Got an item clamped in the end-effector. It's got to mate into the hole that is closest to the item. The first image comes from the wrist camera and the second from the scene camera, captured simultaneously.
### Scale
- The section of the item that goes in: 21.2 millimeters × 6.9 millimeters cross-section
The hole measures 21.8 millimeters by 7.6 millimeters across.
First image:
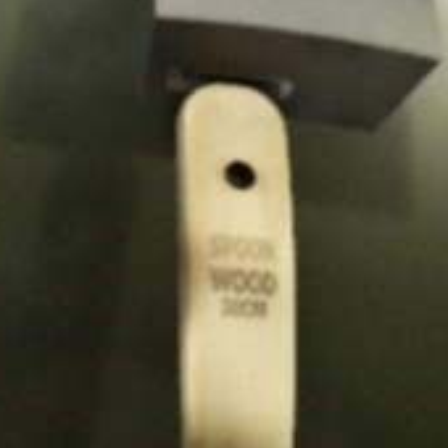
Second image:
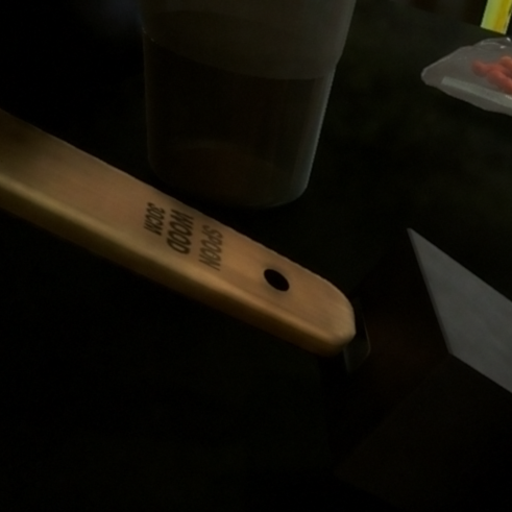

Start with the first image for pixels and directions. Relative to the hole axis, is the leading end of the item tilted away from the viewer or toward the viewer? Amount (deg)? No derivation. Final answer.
4° toward
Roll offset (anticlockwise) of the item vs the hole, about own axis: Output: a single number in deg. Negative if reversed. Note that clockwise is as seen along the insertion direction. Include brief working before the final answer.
Across its leading end, its midline runs from (198, 85) to (258, 93)
Matched to the hole, that would run from (197, 87) to (259, 91)
So it's rolled about 8° clockwise
Final answer: -8
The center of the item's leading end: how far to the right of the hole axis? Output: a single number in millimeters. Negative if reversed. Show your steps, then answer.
Leading end at (228, 89), hole at (229, 84)
Gap along the axis ≈ 1.2 mm
Pushed straight in, it lands at (228, 84)
Its miss has a component of 1.2 px to the left
Scale that way ≈ 5.22 px/mm
Offset = 1.2 / 5.22 = 0.2 mm
Final answer: -0.2
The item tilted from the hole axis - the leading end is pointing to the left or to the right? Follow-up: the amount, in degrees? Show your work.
Leading end at (228, 89)
50 mm back along its center line: (238, 326)
If it were straight, that would be at (233, 322)
The difference has a component of 4.8 px to the right
At about 5.44 px/mm, that's 4.8 / 5.44 = 0.9 mm
Its rear end leans asin(0.9 / 50) = 1° that way, so its leading end points to the left
Final answer: 1° left
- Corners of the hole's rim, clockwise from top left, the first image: (175, 71), (289, 82), (280, 99), (170, 89)
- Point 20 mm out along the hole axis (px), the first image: (232, 170)
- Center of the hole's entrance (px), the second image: (353, 334)
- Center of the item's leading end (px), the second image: (348, 331)
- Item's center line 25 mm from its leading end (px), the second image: (248, 280)
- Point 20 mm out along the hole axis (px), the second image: (277, 288)
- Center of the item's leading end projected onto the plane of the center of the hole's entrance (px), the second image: (353, 334)
